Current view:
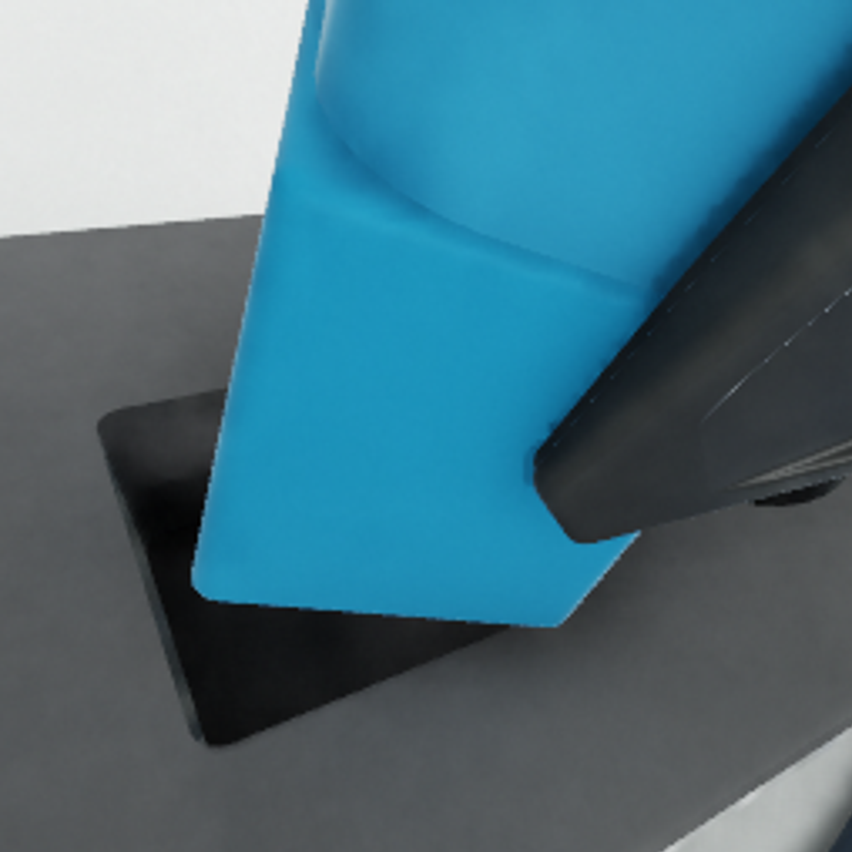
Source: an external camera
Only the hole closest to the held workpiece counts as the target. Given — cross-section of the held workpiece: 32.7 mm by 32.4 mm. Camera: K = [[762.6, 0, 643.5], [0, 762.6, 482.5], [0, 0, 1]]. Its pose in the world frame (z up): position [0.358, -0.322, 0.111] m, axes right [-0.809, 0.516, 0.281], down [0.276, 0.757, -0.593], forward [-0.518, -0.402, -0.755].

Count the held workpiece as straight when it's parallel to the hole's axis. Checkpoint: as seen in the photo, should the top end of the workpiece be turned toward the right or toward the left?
left
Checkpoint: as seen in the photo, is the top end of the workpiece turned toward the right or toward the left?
right
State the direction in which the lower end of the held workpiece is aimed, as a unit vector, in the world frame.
[0.20, -0.08, -0.98]
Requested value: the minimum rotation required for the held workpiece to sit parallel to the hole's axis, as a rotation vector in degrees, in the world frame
[4, 12, 0]
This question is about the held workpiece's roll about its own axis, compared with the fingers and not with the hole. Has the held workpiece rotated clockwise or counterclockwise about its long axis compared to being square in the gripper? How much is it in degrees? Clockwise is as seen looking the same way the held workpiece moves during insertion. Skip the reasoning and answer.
Clockwise, 15.4°
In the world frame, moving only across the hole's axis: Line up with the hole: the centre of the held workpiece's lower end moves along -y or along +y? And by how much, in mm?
-y, 1.4 mm
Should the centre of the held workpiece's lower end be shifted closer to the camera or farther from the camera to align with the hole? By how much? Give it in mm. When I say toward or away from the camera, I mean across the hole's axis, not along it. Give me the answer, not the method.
Closer, 0.5 mm
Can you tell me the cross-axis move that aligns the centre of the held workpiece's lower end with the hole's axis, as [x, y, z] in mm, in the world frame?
[4.7, -1.4, 0.0]
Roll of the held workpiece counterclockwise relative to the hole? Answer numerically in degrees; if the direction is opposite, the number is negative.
-22.7
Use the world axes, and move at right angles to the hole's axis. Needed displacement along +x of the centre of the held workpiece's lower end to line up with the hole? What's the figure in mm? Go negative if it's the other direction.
4.7
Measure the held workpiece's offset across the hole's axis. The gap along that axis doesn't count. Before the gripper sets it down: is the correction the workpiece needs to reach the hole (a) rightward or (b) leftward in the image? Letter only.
b
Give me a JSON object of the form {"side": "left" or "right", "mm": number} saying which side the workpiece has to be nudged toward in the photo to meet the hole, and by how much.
{"side": "left", "mm": 4.9}
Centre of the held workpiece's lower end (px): [402, 469]
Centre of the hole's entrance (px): [350, 505]
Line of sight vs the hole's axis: 34.8°
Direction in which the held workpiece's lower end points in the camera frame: [-0.48, 0.58, 0.66]
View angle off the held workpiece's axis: 40.0°
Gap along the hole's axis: 5.7 mm
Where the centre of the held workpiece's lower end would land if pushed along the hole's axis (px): [400, 502]
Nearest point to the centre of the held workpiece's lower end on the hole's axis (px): [350, 472]
